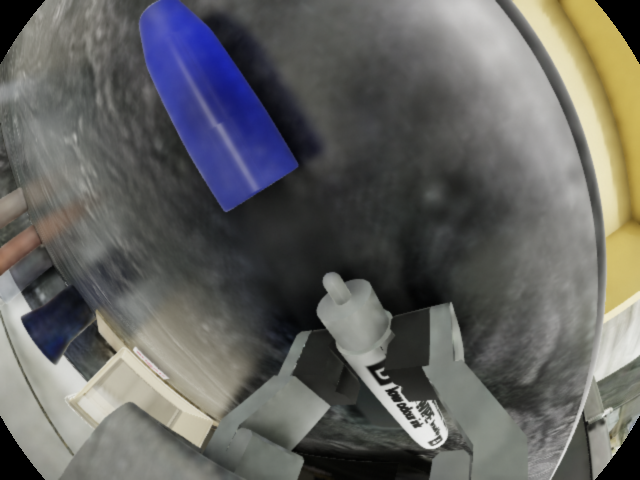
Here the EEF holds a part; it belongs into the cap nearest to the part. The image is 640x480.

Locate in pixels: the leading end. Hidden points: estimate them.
(327, 274)
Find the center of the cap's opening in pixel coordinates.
(261, 188)
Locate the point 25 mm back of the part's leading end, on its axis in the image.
(373, 346)
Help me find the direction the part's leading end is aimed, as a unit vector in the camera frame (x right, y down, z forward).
[-0.50, -0.82, -0.29]
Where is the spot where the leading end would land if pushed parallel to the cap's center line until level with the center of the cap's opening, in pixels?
(271, 183)
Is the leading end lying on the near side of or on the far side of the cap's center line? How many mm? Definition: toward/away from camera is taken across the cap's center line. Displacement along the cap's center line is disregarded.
Hard to tell from this view: probably between 10.0 mm to the near side and 16.0 mm to the far side. I'd look again from closer, or from another side.
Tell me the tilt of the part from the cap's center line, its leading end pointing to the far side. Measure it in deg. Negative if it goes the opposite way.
+1
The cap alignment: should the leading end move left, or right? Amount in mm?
2.1 mm left
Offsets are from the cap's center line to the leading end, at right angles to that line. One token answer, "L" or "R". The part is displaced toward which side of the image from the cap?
R
